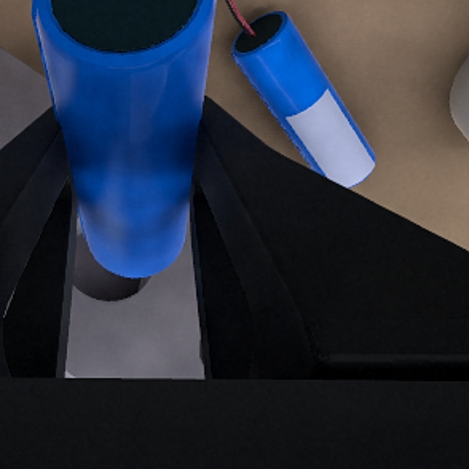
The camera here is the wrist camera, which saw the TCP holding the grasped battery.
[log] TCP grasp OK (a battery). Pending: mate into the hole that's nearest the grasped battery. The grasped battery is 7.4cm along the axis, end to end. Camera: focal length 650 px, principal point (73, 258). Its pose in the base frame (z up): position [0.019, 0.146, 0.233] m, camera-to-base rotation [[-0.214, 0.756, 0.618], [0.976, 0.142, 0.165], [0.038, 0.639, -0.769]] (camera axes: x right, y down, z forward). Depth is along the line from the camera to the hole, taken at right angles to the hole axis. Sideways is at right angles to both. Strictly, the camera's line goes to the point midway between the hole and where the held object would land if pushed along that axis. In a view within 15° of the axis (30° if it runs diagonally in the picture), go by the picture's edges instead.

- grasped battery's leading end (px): (134, 234)
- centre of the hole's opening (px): (107, 254)
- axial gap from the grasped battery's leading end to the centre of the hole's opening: 33 mm
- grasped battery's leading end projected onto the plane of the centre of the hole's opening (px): (110, 271)
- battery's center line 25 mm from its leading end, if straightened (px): (160, 193)
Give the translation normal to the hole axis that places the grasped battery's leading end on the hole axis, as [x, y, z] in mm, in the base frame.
[-2.6, -1.3, -4.0]
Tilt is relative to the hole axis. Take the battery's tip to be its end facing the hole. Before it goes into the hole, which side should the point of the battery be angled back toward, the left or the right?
It should be angled back toward the left.
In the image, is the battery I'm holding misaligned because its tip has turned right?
Yes
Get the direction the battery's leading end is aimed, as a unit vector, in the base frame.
[0.82, 0.31, -0.48]
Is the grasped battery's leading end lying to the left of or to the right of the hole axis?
right
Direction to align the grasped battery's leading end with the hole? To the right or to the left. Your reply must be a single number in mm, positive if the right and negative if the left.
-3
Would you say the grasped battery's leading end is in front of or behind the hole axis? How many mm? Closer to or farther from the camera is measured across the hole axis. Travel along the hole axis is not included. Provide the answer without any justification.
4 mm in front
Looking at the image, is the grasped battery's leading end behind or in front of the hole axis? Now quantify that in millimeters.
4 mm in front
